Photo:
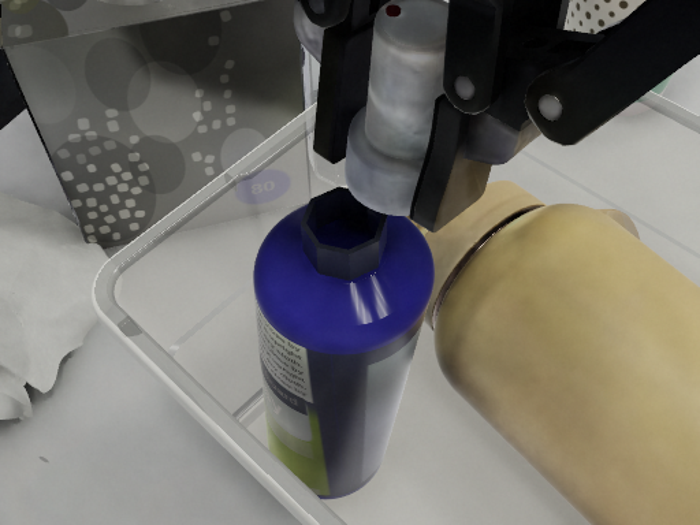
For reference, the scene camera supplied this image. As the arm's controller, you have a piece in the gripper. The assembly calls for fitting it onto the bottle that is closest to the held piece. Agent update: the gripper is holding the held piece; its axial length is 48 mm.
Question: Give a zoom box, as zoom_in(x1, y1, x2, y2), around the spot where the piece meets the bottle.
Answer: zoom_in(210, 0, 560, 350)
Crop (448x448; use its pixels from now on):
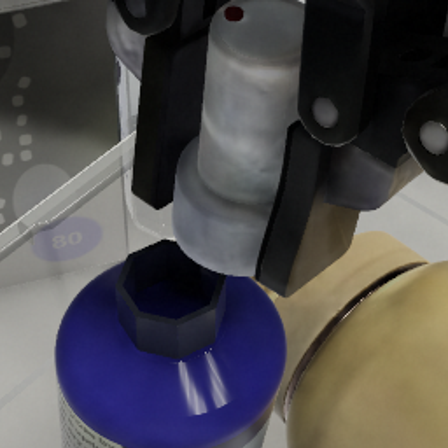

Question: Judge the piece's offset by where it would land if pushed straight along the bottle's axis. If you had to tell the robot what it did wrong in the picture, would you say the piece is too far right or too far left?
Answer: I'd say it's too far right.

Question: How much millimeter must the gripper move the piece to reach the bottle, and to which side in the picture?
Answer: 14.1 mm to the left

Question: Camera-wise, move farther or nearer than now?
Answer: Nearer

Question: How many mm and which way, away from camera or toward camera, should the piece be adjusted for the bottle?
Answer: 5.1 mm toward the camera.

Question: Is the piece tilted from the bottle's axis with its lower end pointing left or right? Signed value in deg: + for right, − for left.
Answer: -1

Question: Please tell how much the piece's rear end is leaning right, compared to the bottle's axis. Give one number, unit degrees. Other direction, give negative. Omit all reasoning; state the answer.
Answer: 1

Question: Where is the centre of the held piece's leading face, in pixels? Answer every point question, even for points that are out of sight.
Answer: (241, 223)

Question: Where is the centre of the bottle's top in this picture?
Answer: (170, 280)

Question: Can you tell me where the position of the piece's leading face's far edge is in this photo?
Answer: (241, 172)

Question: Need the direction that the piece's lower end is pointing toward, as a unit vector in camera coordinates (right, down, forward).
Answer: [-0.01, 0.59, 0.80]

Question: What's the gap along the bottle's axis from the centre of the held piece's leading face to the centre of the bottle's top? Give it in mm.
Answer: 12.0 mm

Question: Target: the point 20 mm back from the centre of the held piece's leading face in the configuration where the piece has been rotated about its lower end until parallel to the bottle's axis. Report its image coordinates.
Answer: (245, 149)

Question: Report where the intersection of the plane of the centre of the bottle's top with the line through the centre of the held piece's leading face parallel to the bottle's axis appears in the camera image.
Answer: (239, 262)

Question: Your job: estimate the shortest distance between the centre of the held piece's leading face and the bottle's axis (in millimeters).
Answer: 15.0 mm
